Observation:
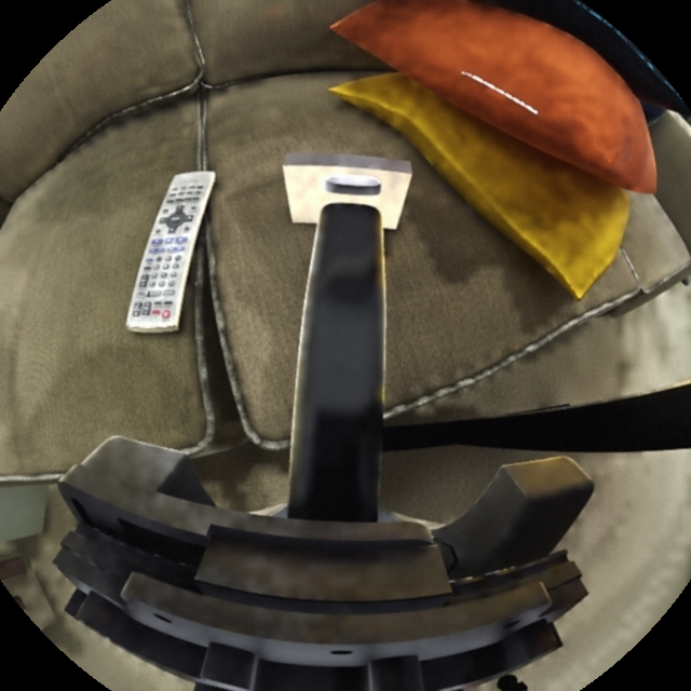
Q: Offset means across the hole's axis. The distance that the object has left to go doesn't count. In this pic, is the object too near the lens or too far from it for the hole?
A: Too near

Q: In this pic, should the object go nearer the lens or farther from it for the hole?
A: Farther
